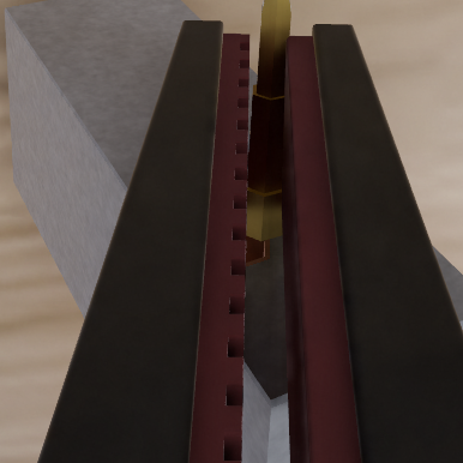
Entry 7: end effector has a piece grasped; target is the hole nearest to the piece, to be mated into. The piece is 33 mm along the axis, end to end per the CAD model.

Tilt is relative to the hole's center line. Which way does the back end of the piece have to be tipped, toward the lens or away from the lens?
Toward the lens
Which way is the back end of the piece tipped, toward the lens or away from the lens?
Away from the lens
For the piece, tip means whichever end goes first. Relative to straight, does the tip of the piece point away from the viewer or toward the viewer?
toward
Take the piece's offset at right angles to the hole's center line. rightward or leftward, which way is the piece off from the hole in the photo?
rightward
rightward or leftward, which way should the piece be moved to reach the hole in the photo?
leftward
